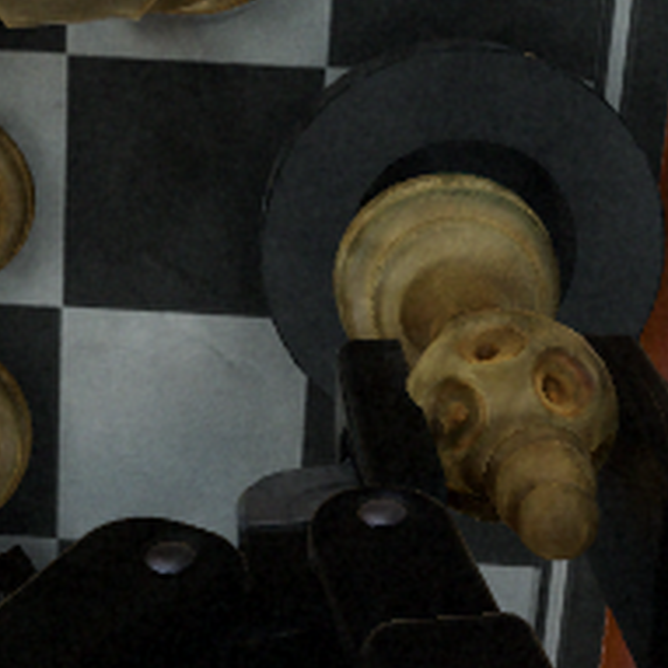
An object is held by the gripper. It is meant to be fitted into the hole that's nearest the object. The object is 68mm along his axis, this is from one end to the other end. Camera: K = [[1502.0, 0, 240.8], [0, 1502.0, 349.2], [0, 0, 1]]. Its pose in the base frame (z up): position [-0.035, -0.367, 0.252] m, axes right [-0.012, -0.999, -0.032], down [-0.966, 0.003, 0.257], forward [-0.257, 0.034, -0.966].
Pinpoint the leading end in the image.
(440, 276)

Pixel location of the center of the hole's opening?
(461, 252)

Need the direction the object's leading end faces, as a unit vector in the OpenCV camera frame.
[-0.04, -0.38, 0.92]

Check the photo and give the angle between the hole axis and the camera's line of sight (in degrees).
13

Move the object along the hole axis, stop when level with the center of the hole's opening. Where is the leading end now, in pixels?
(425, 243)

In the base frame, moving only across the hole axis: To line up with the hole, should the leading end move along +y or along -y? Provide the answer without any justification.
-y

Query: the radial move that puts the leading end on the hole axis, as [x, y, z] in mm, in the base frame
[-1.4, -5.2, 0.0]

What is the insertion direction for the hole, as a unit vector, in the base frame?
[0.00, 0.00, -1.00]

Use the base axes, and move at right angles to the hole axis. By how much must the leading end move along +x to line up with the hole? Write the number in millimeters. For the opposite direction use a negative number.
-1

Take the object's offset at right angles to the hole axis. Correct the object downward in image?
Yes

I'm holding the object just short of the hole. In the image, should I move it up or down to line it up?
down

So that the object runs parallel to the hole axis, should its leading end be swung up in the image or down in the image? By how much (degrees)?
8° down

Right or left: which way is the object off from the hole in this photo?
It's off to the left.

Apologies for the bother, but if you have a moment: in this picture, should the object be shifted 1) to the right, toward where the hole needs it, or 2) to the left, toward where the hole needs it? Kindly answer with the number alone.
1

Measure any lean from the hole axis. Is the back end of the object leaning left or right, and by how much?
Right, 4°
